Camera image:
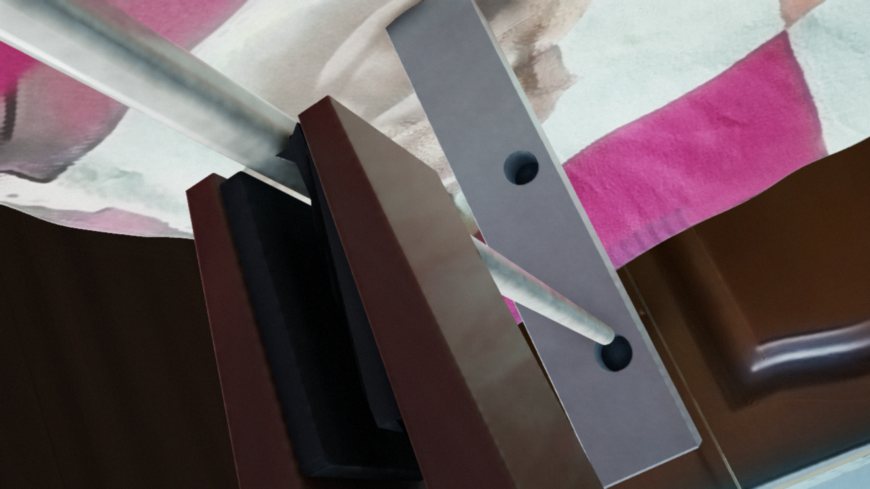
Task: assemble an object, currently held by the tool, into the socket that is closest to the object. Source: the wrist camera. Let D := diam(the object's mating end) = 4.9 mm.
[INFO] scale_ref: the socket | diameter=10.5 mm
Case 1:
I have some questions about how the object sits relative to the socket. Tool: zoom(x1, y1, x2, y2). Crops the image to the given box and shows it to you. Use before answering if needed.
zoom(570, 300, 680, 410)
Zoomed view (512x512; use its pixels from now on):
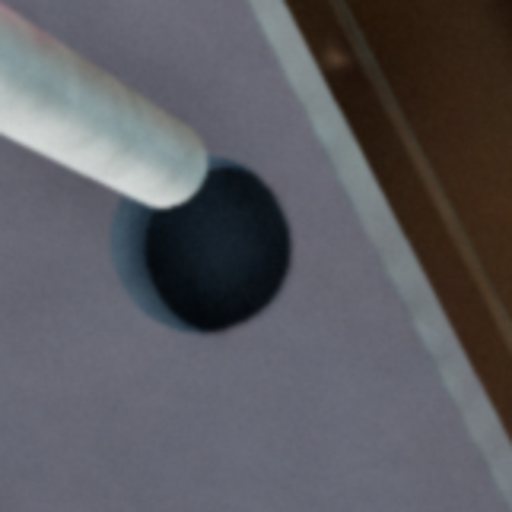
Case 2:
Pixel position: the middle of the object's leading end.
[169, 166]
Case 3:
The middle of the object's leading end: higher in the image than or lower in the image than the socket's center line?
higher
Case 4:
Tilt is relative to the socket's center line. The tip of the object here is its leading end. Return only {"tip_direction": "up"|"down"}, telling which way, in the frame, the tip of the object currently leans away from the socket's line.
{"tip_direction": "down"}
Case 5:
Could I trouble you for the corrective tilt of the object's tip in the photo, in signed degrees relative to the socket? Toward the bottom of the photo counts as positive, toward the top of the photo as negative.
-7°
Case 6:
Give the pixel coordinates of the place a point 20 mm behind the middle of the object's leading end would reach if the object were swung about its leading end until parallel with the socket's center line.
[115, 145]
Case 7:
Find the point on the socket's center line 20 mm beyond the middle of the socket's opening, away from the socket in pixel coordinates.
[155, 231]
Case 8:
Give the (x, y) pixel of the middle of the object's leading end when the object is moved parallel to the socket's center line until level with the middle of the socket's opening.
[238, 193]
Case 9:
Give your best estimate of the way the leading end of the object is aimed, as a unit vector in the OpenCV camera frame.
[0.45, 0.25, 0.85]
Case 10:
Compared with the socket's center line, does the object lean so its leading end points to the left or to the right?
right
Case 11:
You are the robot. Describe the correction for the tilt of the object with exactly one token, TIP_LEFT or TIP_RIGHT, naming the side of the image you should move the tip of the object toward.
TIP_LEFT
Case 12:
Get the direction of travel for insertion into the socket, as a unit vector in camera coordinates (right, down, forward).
[0.31, 0.15, 0.94]
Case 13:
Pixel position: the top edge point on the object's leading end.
[169, 122]
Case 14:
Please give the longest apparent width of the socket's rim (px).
182 px
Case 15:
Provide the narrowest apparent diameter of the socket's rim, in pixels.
175 px
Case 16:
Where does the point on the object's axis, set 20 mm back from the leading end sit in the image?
[50, 98]
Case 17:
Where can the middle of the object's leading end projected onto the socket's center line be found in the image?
[125, 223]
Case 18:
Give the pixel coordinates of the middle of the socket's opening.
[199, 243]
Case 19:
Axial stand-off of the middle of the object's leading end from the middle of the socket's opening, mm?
Hard to tell from nearly end-on: roughly 27 to 54 mm. A side view would help.
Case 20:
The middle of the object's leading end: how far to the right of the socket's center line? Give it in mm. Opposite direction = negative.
+2.4
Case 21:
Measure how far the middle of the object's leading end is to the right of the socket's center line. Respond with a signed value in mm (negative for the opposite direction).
+2.4
